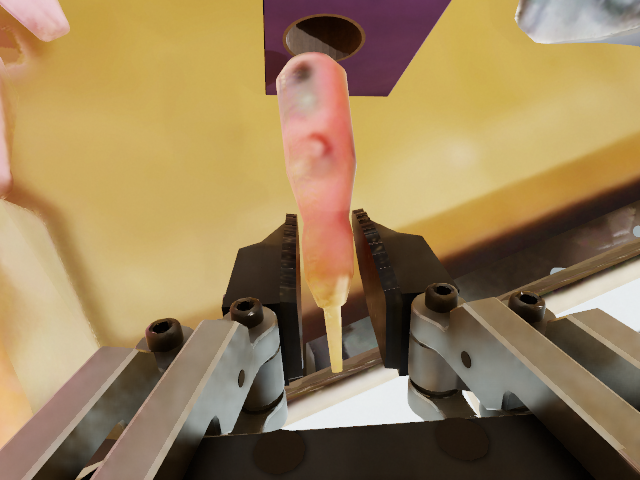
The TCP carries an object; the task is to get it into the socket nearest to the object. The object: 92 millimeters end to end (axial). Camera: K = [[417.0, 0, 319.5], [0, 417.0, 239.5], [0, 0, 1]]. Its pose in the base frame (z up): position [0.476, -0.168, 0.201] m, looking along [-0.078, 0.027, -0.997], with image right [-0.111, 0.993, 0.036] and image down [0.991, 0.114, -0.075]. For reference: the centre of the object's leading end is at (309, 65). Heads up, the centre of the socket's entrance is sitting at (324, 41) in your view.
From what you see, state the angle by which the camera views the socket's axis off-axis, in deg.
60

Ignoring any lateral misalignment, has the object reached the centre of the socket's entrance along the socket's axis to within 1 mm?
no

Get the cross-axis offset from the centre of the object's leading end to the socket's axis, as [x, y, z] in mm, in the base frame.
[-0.7, 4.9, -2.5]

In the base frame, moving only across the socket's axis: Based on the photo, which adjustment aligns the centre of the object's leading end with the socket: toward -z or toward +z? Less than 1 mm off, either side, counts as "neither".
-z

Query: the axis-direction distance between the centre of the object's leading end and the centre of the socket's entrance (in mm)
9

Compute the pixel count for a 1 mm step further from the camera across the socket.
1.7

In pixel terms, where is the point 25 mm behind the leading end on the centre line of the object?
(317, 144)

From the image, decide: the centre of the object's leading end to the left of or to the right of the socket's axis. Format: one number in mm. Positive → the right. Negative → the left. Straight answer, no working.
-5

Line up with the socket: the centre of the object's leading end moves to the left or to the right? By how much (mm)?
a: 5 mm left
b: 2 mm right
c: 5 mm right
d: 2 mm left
c

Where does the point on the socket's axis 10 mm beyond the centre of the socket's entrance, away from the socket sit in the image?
(325, 71)

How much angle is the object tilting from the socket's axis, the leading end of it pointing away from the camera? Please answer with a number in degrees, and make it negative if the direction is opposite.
1

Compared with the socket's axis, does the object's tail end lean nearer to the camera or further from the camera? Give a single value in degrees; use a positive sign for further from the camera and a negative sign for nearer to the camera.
-1

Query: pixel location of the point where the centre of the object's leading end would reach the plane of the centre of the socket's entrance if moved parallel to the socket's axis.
(308, 36)

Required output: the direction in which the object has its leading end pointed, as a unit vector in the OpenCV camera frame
[-0.10, -0.99, 0.09]

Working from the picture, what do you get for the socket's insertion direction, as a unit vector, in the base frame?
[-0.99, -0.15, 0.00]

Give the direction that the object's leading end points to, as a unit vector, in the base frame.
[-0.98, -0.21, -0.02]

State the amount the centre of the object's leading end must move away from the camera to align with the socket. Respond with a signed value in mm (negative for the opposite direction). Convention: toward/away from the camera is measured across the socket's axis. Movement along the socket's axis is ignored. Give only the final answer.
3

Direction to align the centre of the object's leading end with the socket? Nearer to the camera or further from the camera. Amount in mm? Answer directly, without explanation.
3 mm further
